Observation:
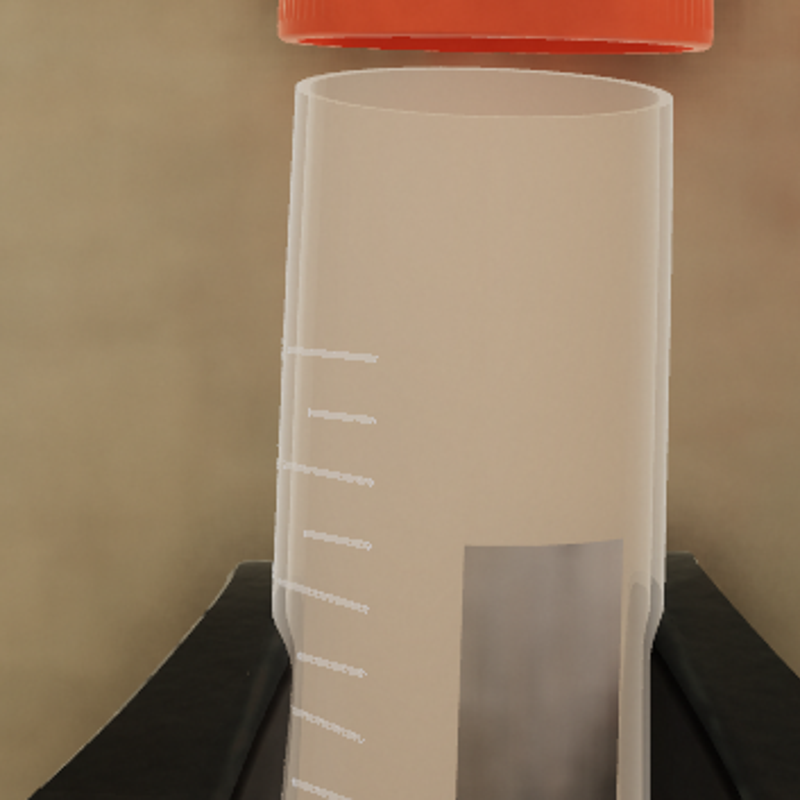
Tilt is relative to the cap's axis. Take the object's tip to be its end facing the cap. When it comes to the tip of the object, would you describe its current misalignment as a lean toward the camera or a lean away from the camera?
Away

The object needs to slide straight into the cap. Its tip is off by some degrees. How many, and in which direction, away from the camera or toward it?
7 degrees, away from the camera.

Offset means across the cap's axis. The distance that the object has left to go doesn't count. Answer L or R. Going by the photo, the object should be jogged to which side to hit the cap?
R

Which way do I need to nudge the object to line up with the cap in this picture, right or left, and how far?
Right, 0.8 mm

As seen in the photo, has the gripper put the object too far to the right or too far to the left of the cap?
It has put it too far to the left.
